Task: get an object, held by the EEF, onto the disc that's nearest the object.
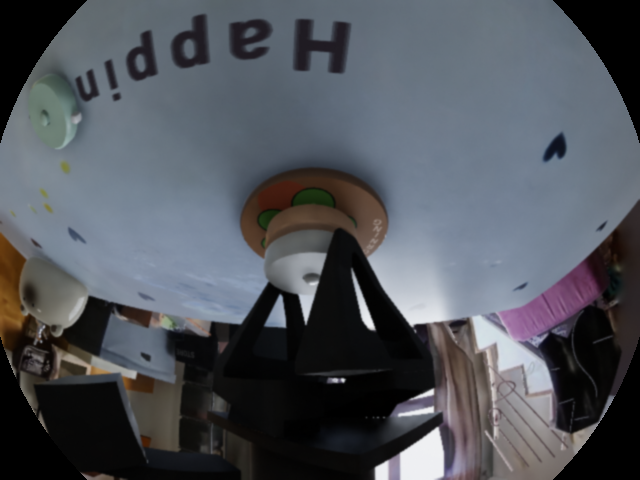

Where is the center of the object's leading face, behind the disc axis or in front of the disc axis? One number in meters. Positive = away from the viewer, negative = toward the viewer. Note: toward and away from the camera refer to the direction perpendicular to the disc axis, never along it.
0.002
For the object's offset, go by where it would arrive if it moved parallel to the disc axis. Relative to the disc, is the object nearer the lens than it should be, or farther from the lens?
Farther
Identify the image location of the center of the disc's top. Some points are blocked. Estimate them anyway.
[311, 252]
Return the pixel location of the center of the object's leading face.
[311, 255]
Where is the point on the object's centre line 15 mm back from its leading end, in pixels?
[312, 277]
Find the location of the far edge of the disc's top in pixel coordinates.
[311, 275]
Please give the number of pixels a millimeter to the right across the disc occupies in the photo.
1.6
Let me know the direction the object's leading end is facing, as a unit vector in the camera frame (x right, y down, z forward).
[-0.03, -0.80, 0.59]
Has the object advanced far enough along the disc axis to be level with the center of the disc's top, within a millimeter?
Yes
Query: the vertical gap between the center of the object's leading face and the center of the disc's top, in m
0.001 m
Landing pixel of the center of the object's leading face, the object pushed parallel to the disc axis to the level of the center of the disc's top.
[311, 254]
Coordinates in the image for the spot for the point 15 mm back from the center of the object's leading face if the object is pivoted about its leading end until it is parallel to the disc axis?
[311, 277]
